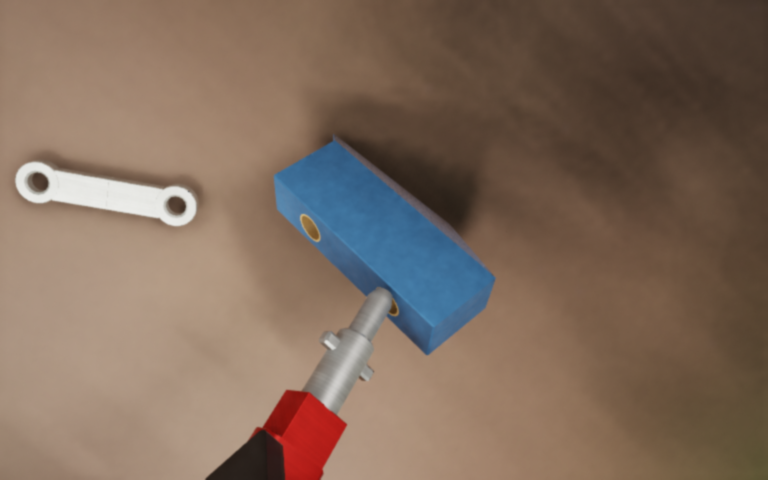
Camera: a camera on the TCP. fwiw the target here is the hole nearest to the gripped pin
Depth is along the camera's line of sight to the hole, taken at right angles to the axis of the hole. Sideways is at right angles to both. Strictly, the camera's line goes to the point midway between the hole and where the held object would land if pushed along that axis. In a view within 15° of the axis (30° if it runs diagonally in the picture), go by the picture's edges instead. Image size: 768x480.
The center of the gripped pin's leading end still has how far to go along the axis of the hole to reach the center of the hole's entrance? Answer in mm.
1.1 mm
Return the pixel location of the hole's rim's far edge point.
[382, 305]
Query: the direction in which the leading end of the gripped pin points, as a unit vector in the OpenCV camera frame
[0.46, -0.74, 0.49]
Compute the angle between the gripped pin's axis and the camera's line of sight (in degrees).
64°
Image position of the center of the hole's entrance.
[386, 301]
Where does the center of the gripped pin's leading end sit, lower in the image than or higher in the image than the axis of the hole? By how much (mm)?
higher, 2.7 mm
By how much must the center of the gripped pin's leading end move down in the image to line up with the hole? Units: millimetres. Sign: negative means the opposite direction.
2.7
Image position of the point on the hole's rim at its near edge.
[391, 298]
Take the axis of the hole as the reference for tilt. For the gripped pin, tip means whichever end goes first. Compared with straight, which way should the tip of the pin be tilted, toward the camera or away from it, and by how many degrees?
Toward the camera, 3°
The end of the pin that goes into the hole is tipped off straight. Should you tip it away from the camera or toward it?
toward
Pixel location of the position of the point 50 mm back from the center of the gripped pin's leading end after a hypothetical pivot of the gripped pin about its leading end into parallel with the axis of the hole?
[250, 390]
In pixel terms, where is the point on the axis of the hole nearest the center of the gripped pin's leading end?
[384, 303]
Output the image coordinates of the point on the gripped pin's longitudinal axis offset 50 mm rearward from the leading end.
[299, 435]
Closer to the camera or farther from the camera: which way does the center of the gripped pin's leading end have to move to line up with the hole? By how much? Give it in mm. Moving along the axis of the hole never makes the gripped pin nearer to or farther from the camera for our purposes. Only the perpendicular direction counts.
farther, 5.4 mm
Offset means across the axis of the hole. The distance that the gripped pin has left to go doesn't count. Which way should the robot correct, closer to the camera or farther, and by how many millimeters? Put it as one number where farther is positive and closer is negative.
+5.4 mm
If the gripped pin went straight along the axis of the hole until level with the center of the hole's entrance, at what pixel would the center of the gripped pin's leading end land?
[387, 290]
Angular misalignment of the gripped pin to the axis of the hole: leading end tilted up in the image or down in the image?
up
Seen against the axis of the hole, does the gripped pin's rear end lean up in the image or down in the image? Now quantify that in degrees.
down, 21°
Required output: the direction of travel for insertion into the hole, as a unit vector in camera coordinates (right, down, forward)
[0.74, -0.51, 0.45]
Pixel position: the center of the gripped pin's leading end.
[384, 292]
